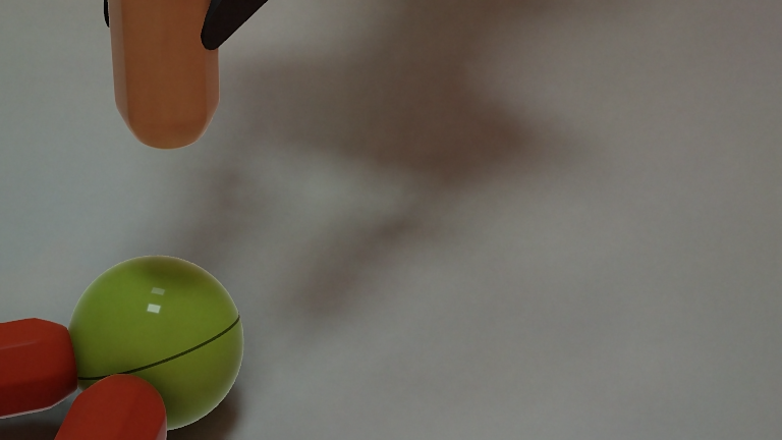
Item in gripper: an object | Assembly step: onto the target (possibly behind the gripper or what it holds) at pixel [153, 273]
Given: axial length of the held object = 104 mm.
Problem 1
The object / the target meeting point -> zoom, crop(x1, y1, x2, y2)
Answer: crop(30, 20, 360, 350)
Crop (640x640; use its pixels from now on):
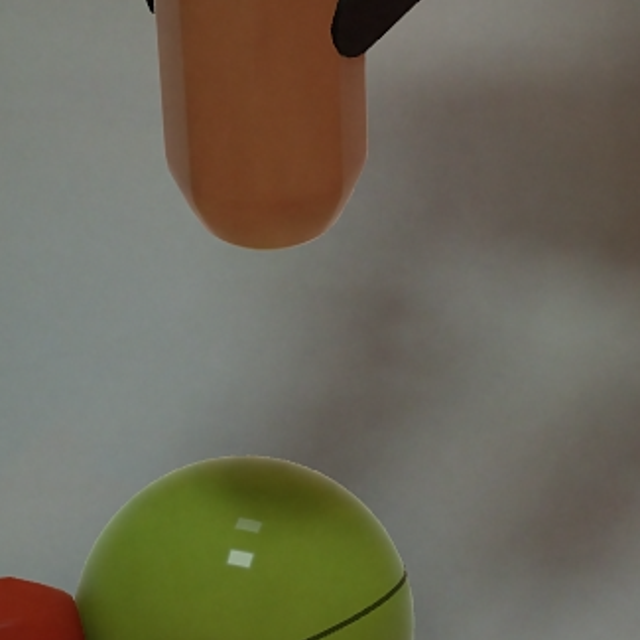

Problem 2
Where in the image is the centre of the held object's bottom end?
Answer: [281, 446]

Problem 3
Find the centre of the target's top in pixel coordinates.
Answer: [240, 490]

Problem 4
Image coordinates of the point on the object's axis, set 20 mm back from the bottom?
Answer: [273, 275]

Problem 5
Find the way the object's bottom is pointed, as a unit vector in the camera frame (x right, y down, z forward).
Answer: [-0.03, 0.82, 0.57]

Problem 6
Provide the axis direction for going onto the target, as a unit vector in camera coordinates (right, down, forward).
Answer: [-0.05, 0.81, 0.58]

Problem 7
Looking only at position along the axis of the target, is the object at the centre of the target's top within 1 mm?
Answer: No

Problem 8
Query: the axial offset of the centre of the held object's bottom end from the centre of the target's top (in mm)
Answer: 5.1

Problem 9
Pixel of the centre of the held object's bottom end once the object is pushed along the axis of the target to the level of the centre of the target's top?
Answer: [281, 487]

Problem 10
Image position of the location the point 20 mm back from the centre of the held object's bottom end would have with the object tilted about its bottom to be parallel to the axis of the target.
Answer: [277, 277]

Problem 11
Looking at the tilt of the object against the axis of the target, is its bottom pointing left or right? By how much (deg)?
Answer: 1 degree right

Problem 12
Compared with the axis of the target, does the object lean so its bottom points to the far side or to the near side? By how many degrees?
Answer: 1 degree to the near side
